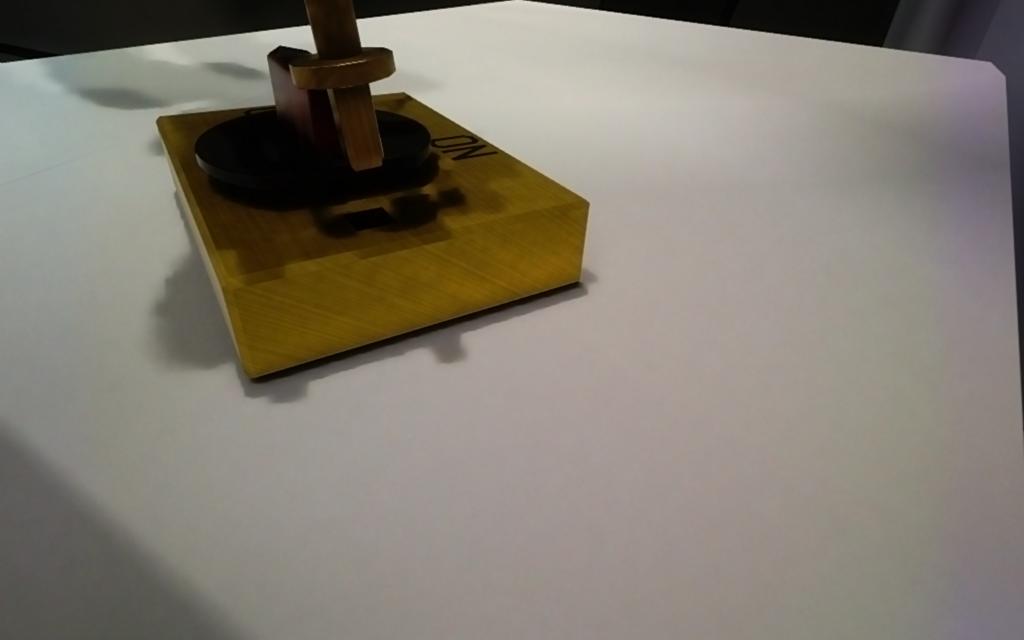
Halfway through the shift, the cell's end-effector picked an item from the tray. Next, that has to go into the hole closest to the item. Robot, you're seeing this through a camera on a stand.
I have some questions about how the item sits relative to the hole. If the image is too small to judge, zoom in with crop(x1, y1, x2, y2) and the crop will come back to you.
crop(280, 60, 510, 290)
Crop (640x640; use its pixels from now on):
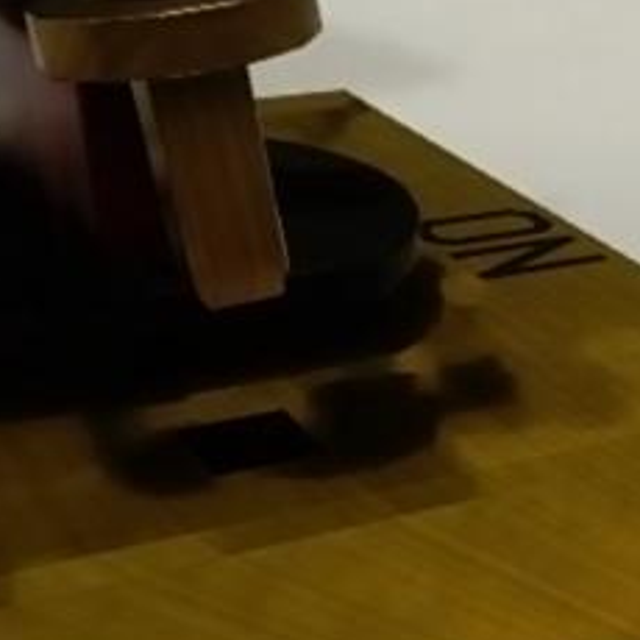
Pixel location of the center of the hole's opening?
(250, 441)
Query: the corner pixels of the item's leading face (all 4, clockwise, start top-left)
(187, 292), (268, 274), (289, 295), (206, 314)
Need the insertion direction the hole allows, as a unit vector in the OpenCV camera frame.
[-0.04, 0.82, 0.57]
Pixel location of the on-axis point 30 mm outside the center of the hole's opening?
(218, 136)
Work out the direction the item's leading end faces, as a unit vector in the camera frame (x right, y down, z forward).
[0.08, 0.83, 0.55]
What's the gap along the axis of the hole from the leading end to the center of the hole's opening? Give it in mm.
15 mm
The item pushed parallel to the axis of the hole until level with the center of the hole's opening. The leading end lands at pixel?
(253, 441)
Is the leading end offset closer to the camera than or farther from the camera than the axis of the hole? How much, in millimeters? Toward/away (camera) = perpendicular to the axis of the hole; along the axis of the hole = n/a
0 mm
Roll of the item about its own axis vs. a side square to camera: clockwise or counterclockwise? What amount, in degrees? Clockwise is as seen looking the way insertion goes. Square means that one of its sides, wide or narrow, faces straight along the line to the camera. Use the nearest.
10.1° counterclockwise
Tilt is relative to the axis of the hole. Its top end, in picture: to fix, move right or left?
right
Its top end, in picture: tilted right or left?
left
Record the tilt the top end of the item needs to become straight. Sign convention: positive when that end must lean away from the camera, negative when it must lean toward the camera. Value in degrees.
-2.8°
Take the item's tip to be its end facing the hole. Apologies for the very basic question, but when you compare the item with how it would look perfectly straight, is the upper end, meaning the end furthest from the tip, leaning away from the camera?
Yes
